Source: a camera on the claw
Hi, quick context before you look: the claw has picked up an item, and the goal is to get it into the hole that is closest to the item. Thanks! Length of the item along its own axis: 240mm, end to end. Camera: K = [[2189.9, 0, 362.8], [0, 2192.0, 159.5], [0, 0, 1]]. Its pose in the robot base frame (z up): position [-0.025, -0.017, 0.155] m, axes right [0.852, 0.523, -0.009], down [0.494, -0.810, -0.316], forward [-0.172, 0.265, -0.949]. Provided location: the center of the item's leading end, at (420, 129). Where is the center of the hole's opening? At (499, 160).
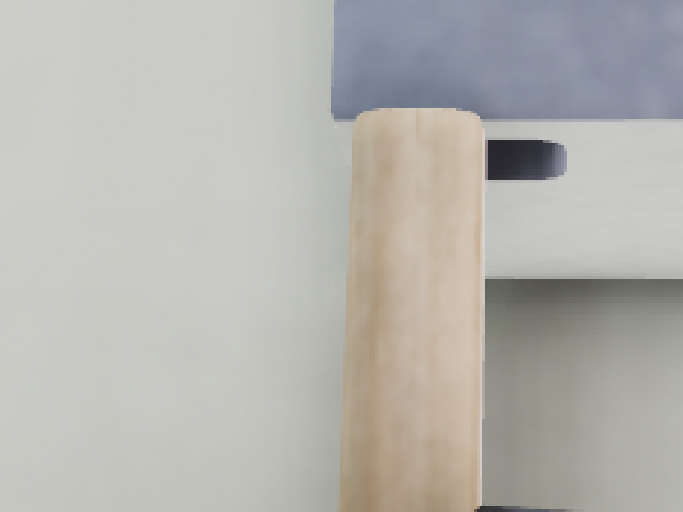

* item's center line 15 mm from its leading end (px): (413, 380)
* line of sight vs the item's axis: 67 deg
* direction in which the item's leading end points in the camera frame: [0.03, -0.93, 0.37]
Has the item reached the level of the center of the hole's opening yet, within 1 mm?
yes
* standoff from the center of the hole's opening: 0.7 mm
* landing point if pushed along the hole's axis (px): (420, 118)
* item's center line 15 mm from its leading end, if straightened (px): (414, 384)
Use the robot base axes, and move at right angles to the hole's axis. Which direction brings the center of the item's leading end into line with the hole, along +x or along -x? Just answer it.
+x
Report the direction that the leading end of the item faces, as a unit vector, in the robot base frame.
[-0.49, 0.87, -0.06]
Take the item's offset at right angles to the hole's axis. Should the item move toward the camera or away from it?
away
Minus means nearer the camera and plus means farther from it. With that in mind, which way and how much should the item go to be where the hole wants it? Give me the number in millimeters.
+7.4 mm
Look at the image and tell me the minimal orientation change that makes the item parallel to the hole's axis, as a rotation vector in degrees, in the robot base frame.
[3, 2, 0]
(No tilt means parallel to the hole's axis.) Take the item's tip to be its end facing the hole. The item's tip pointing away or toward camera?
away
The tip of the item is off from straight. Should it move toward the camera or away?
toward
